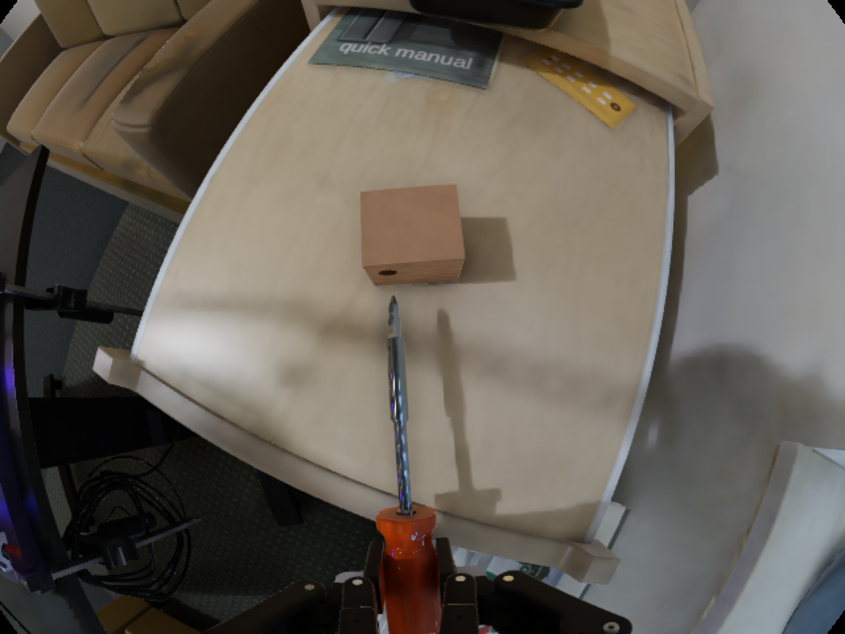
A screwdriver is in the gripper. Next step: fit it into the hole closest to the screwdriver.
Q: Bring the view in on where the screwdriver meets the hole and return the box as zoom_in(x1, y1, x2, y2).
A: zoom_in(300, 240, 440, 380)
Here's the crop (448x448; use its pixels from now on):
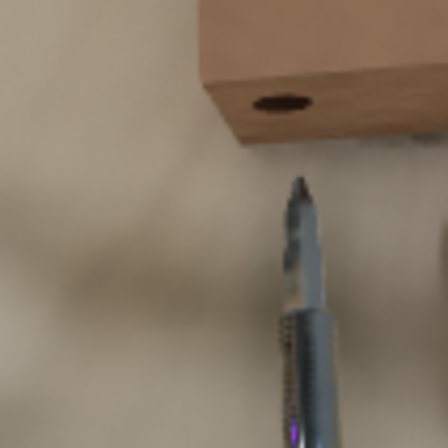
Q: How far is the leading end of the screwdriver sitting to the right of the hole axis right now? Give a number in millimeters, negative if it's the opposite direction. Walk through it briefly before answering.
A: Leading end at [299, 177], hole at [282, 103]
Gap along the axis ≈ 13.4 mm
Pushed straight in, it lands at [295, 95]
Its miss has a component of 13.3 px to the right
Scale that way ≈ 6.24 px/mm
Offset = 13.3 / 6.24 = 2.1 mm
So: 2.1
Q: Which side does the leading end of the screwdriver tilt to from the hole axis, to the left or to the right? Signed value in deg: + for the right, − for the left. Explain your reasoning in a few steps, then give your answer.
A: Leading end at [299, 177]
30 mm back along its center line: [308, 368]
If it were straight, that would be at [312, 370]
The difference has a component of 3.2 px to the left
At about 6.63 px/mm, that's 3.2 / 6.63 = 0.5 mm
Its back end leans asin(0.5 / 30) = 1° that way, so its leading end points to the right
So: 1
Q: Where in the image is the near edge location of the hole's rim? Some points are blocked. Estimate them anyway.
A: [281, 95]
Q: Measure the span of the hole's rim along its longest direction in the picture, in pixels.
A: 61 px
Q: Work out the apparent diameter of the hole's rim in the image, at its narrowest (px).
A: 17 px
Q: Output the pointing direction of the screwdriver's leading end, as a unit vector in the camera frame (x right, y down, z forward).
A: [-0.06, -0.97, 0.25]
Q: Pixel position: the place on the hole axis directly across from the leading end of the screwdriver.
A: [286, 184]
